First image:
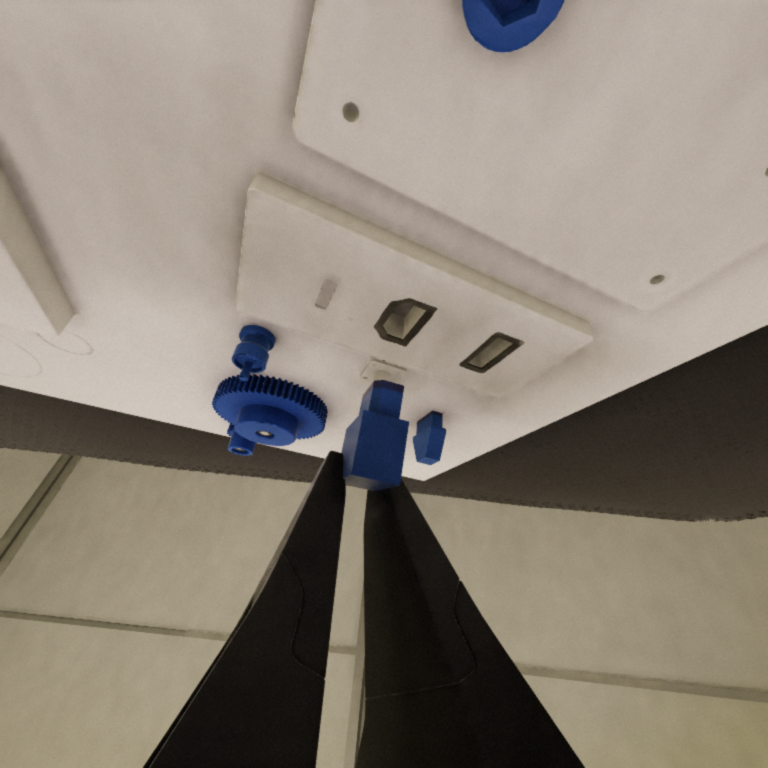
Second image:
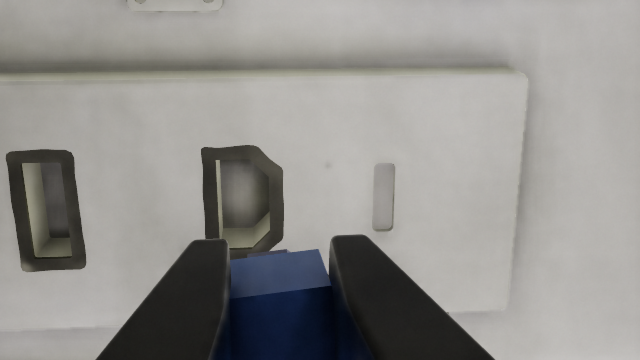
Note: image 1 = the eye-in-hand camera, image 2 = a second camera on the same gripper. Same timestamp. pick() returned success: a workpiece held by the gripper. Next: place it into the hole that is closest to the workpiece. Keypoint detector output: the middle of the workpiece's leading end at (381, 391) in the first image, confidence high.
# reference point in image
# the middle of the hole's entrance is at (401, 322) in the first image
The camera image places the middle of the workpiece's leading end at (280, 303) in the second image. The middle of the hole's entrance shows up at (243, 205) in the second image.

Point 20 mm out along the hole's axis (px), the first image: (397, 370)
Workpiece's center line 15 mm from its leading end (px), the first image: (372, 442)
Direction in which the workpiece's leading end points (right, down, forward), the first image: [0.17, -0.90, 0.40]
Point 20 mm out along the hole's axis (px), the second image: (239, 246)
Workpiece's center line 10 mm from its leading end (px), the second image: (283, 328)
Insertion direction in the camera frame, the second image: [-0.08, -0.30, 0.95]
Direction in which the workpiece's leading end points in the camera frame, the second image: [-0.09, -0.16, 0.98]
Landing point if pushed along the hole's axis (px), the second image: (276, 225)
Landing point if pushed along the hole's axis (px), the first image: (390, 308)
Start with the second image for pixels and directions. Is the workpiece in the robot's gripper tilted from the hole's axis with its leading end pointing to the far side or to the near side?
Far side
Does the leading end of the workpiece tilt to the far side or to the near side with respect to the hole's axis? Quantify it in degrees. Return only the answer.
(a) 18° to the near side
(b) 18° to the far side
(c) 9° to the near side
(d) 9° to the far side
d
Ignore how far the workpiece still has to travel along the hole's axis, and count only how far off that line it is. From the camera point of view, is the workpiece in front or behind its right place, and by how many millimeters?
Behind, 4.0 mm
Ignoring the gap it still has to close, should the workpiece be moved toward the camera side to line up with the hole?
Yes
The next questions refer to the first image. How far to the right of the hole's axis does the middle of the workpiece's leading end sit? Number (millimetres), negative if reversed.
-4.2
